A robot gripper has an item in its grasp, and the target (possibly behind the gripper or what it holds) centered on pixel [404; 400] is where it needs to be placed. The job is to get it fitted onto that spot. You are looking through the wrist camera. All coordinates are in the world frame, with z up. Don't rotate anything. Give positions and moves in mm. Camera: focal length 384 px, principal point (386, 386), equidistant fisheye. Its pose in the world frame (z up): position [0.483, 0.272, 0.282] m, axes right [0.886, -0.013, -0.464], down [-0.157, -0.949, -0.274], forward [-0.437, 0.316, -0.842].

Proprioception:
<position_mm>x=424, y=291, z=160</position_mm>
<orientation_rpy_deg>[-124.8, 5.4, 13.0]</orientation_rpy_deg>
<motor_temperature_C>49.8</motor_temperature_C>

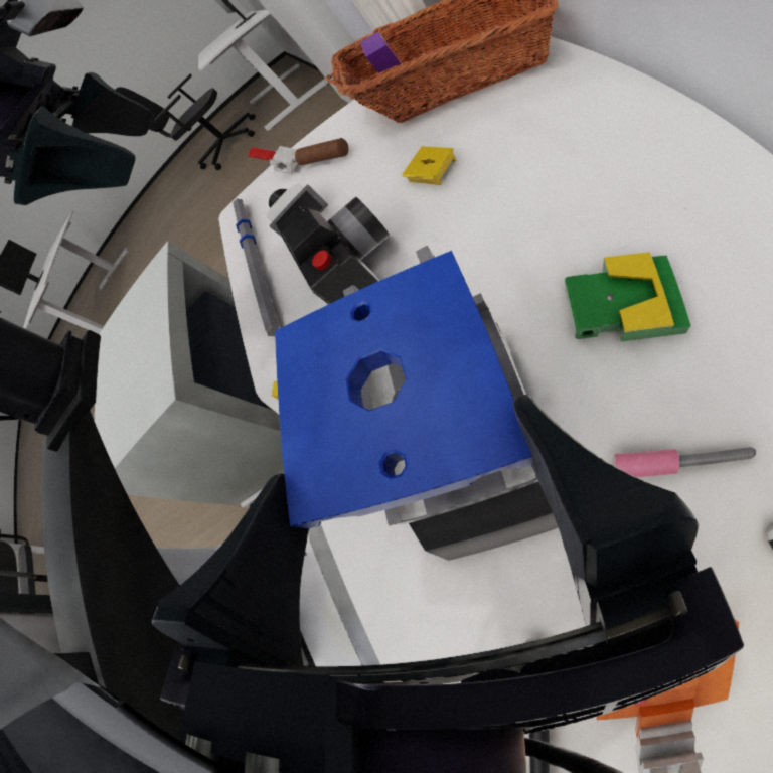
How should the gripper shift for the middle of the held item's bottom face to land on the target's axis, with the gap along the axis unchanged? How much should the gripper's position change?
x=0, y=0, z=0
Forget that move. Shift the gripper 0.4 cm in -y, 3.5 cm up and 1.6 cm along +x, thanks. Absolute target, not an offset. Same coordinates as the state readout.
x=440, y=287, z=195
